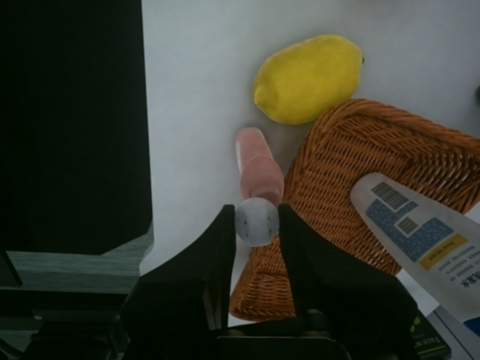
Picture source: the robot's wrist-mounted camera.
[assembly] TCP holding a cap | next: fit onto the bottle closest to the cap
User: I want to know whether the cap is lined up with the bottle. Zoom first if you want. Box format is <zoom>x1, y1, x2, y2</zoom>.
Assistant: <zoom>180, 160, 290, 270</zoom>
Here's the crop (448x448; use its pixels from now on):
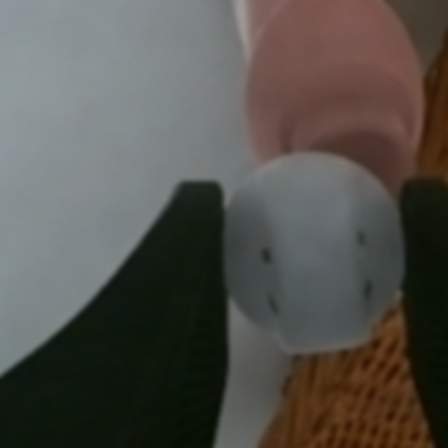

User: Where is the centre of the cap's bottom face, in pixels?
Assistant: (310, 241)

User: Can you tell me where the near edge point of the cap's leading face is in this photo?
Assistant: (285, 154)

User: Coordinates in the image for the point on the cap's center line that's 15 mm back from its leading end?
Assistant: (317, 273)

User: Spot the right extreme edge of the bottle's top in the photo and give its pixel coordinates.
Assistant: (416, 157)

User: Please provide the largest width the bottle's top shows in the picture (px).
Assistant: 119 px

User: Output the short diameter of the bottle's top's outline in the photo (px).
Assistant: 95 px

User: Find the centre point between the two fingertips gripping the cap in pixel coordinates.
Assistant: (312, 229)

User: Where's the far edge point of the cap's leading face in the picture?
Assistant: (334, 327)

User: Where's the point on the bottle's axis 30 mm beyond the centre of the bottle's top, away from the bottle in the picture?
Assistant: (401, 309)

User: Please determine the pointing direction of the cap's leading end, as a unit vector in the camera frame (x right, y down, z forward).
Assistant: [0.01, -0.09, 1.00]

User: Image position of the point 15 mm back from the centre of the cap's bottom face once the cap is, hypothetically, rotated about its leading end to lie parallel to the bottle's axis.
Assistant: (324, 313)

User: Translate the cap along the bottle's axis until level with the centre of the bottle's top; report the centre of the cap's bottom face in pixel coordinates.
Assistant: (303, 207)

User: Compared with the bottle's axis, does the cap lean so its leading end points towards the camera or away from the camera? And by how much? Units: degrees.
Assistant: Away, 24°

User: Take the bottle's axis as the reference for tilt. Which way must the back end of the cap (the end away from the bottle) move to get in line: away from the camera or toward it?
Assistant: Away from the camera

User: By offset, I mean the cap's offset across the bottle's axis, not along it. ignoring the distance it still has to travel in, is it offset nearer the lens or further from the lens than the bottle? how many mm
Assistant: further from the lens, 4.2 mm

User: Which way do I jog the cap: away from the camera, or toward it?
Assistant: toward

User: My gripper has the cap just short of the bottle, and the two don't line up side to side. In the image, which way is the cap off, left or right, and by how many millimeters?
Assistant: Left, 9.9 mm

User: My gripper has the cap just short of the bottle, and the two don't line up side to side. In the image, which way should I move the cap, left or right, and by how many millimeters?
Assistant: Right, 9.9 mm
